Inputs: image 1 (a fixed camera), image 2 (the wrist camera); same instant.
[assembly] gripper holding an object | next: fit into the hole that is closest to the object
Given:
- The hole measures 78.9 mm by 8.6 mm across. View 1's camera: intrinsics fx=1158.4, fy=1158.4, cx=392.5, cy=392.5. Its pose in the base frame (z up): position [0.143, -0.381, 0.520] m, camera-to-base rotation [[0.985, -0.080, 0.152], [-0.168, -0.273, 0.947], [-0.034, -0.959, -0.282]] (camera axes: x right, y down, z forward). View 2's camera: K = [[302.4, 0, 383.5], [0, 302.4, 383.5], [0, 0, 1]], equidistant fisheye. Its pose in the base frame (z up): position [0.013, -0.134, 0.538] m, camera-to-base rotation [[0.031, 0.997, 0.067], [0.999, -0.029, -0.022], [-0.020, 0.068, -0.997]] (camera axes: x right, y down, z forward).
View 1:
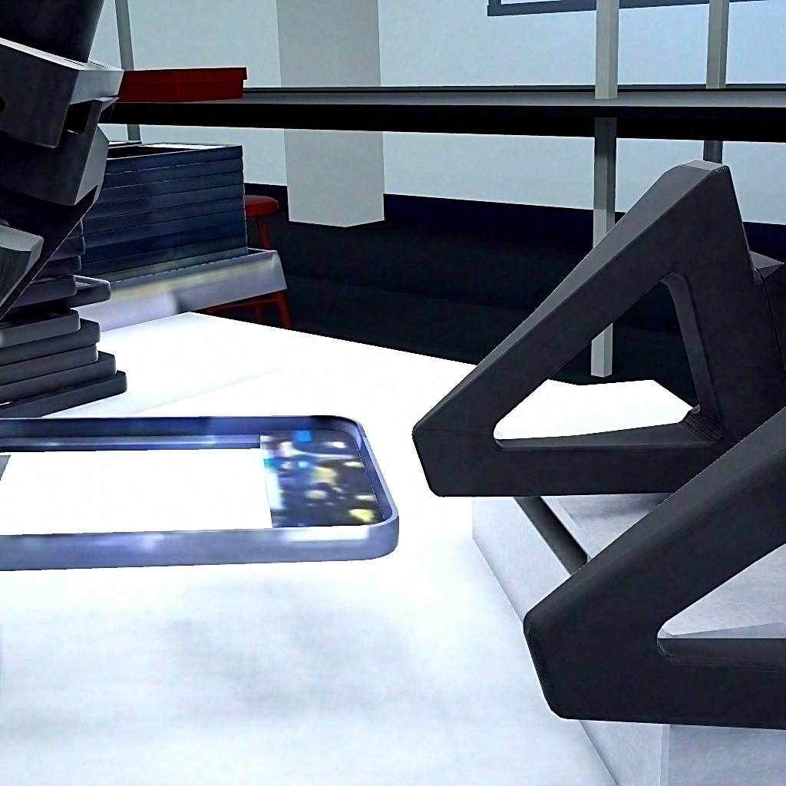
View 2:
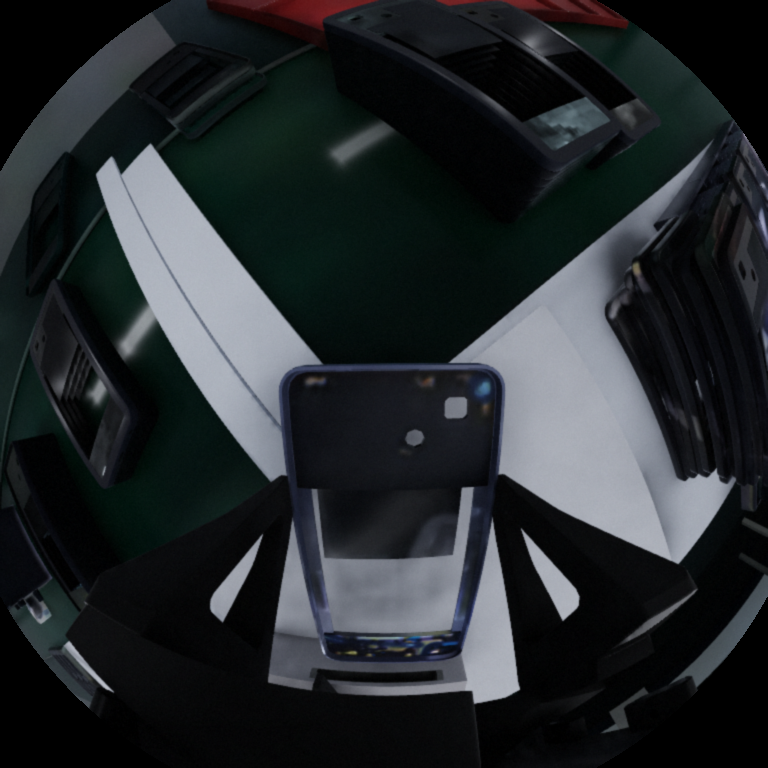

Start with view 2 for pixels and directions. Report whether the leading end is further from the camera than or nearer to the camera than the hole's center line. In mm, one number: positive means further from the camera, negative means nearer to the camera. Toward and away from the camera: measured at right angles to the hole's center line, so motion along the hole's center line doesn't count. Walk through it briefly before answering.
View 2: leading end at (392, 658), hole at (375, 677)
View 1: leading end at (378, 477), hole at (529, 501)
Let g be the gap along the axis, d the offset away from view 2's camera, and s the offset to the right in view 2
s ≈ 10.7 mm
In view 2 it looks 11.2 mm out along the axis: 0.51 g + 0.86 d - 0.04 s = 11.2
In view 1 it looks 33.4 mm out along the axis: 0.97 g + 0.08 d + 0.24 s = 33.4
Solving: g = 32.2 mm, d = -5.6 mm
=> -5.6
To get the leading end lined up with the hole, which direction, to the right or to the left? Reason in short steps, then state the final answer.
Leading end at (392, 658), hole at (375, 677)
Gap along the axis ≈ 32.3 mm
Pushed straight in, it lands at (393, 683)
Its miss has a component of 16.7 px to the right
Scale that way ≈ 1.56 px/mm
Offset = 16.7 / 1.56 = 10.7 mm
=> left
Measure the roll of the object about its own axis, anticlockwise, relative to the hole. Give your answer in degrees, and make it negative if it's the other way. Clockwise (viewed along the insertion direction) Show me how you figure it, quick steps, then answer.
Across its leading end, its midline runs from (332, 656) to (451, 655)
Matched to the hole, that would run from (332, 656) to (451, 655)
So it's rolled about 0°
=> 0
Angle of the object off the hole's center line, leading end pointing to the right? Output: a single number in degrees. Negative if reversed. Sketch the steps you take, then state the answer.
Leading end at (392, 658)
50 mm back along its center line: (392, 610)
If it were straight, that would be at (390, 605)
The difference has a component of 1.5 px to the right
At about 2.09 px/mm, that's 1.5 / 2.09 = 0.7 mm
Its back end leans asin(0.7 / 50) = 1° that way, so its leading end points to the left
=> -1
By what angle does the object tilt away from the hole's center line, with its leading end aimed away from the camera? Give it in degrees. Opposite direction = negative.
4
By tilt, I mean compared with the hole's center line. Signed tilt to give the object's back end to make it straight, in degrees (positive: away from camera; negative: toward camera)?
+4°
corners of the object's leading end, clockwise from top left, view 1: (360, 418), (403, 519), (402, 551), (360, 444)
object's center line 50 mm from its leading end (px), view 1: (155, 482)
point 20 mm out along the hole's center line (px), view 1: (442, 509)
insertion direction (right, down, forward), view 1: [0.99, -0.08, 0.15]
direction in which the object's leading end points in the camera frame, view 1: [0.99, -0.01, 0.15]
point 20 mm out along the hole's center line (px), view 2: (374, 662)
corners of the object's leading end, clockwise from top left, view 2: (333, 652), (450, 651), (452, 659), (332, 660)
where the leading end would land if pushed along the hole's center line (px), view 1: (516, 464)
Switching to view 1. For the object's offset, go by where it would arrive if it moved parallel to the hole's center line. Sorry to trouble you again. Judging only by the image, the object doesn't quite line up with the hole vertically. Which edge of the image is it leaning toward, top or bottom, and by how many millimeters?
Top, 8.7 mm
